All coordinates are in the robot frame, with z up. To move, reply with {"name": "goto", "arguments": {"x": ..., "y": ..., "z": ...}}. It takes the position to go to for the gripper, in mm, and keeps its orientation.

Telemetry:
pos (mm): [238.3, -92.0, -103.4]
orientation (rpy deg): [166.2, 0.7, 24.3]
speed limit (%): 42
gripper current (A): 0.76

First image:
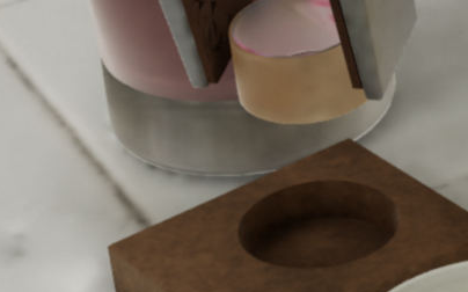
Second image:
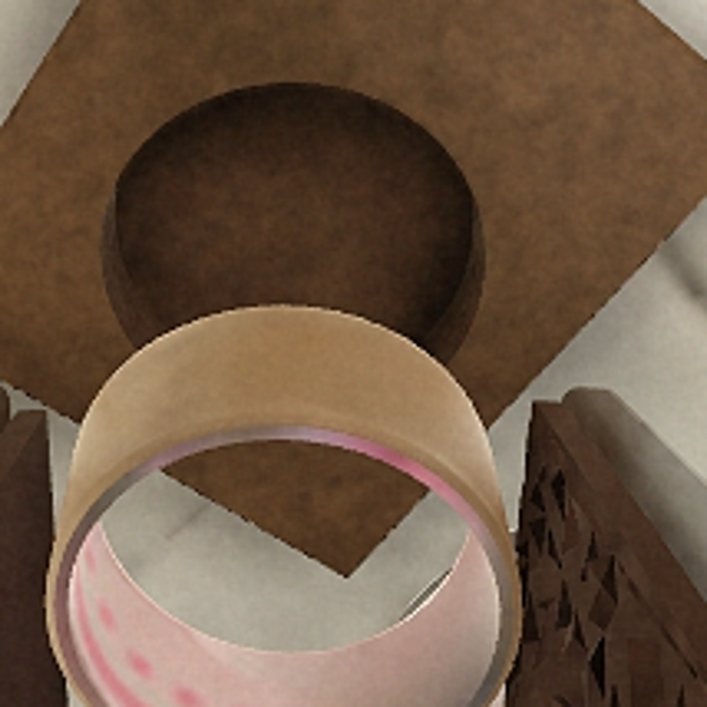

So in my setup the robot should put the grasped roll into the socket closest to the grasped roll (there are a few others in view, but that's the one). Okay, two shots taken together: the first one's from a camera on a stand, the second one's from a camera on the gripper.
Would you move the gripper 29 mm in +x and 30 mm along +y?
{"name": "goto", "arguments": {"x": 267.3, "y": -62.0, "z": -103.4}}
